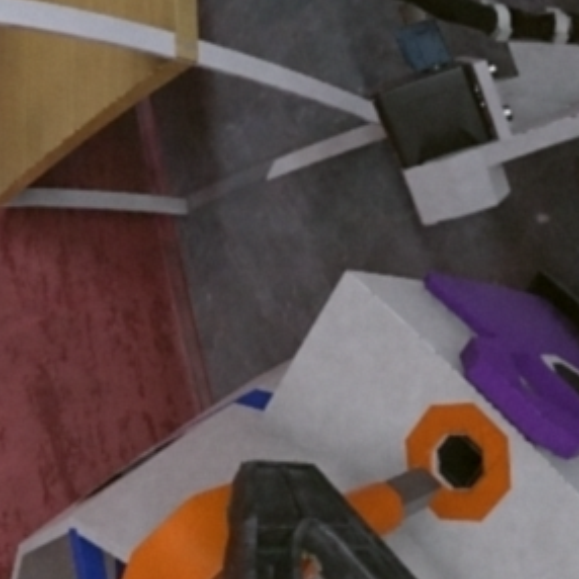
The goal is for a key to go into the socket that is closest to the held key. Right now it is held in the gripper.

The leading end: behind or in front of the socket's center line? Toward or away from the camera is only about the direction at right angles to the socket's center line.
Behind
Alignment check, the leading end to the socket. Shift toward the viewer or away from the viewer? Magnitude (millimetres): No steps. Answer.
Toward, 2.2 mm
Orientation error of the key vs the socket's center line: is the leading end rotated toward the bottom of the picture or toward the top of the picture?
Up
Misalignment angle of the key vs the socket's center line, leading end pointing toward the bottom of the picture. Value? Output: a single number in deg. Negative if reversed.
-5
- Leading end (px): [428, 484]
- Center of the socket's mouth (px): [456, 462]
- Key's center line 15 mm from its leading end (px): [397, 499]
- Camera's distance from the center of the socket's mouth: 18.4 cm
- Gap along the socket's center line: 13.0 mm
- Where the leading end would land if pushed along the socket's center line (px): [453, 476]
